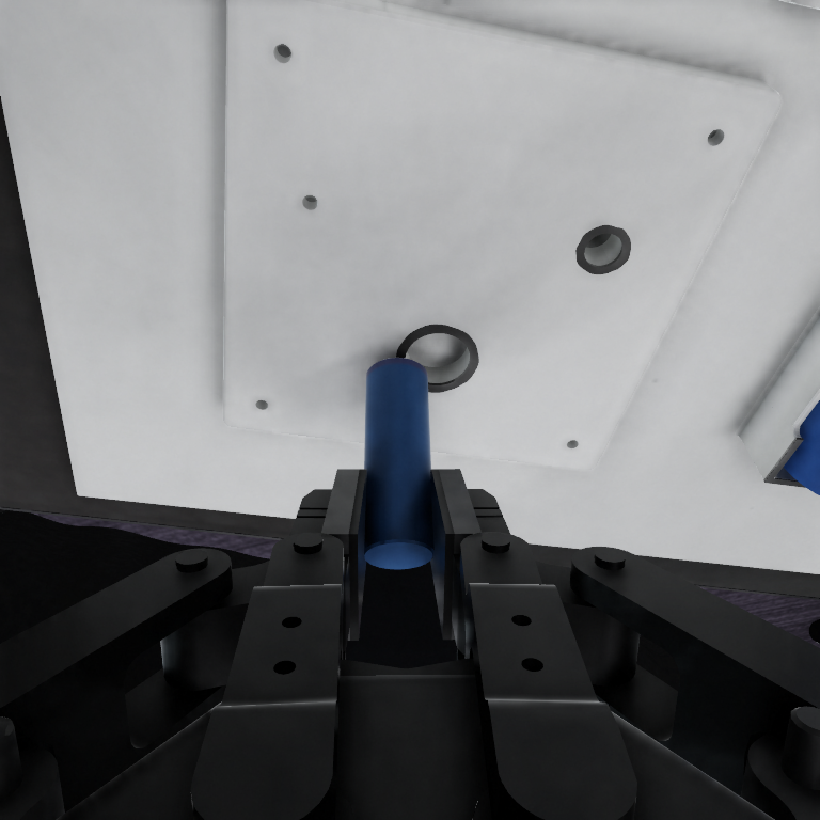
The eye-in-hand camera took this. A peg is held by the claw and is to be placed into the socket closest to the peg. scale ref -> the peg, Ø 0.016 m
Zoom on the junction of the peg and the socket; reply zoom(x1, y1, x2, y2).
zoom(160, 240, 520, 600)
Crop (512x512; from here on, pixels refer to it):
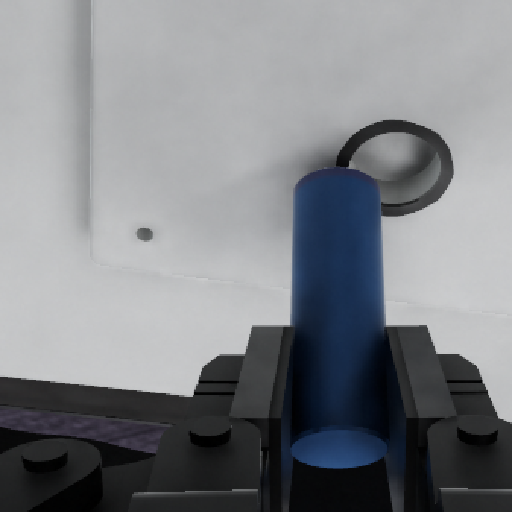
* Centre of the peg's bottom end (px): (336, 192)
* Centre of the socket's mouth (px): (394, 170)
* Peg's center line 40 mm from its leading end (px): (338, 391)
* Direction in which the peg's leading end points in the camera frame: [-0.02, -0.83, 0.56]
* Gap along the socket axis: 0.40 cm
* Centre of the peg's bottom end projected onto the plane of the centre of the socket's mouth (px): (336, 179)
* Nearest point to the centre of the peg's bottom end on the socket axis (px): (395, 183)
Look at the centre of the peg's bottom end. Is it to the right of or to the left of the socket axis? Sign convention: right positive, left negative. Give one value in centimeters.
-1.08
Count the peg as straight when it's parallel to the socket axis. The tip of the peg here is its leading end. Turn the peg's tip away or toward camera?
away
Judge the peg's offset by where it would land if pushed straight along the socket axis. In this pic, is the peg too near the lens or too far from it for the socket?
Too far
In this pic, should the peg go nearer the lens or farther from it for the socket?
Nearer
